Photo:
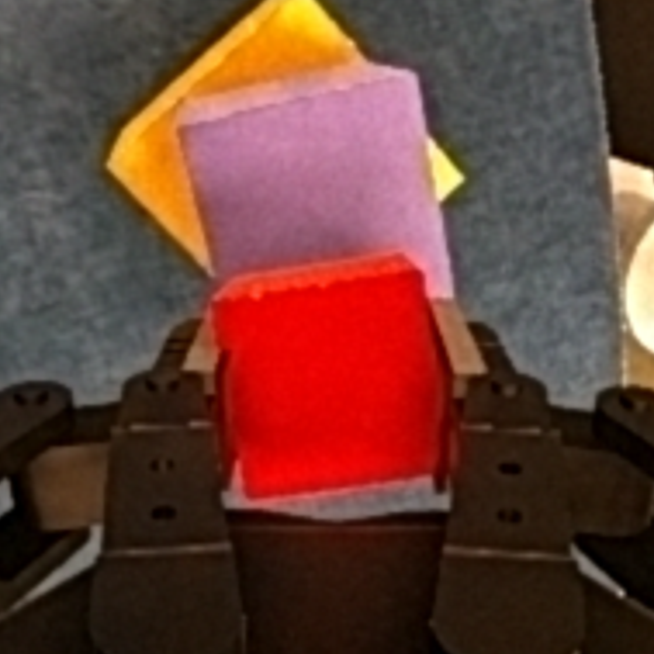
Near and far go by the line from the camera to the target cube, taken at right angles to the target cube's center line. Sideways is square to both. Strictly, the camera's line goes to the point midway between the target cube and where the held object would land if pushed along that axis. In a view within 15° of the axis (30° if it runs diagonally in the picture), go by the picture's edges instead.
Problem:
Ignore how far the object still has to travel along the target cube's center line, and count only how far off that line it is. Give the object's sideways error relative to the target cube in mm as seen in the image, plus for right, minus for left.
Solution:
-12.8 mm
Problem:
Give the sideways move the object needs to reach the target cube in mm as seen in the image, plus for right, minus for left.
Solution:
+12.8 mm
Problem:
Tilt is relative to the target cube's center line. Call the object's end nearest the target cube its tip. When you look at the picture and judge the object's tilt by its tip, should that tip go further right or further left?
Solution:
The tip should go further left.
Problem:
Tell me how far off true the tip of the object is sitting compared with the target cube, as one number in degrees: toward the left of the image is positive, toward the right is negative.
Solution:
-4°
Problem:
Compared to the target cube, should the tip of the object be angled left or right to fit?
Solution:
Left.
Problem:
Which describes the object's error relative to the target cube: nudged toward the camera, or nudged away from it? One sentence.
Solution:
It's nudged away from the camera.
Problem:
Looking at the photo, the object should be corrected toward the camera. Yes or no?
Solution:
Yes
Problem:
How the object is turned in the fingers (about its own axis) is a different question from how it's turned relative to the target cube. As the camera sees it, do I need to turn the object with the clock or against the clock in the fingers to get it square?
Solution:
with
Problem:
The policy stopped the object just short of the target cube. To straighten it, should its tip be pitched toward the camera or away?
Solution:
Its tip should be pitched toward the camera.
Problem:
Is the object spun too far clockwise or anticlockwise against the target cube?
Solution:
clockwise
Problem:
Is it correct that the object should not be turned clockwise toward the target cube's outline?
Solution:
Yes
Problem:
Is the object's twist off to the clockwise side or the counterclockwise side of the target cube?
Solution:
clockwise
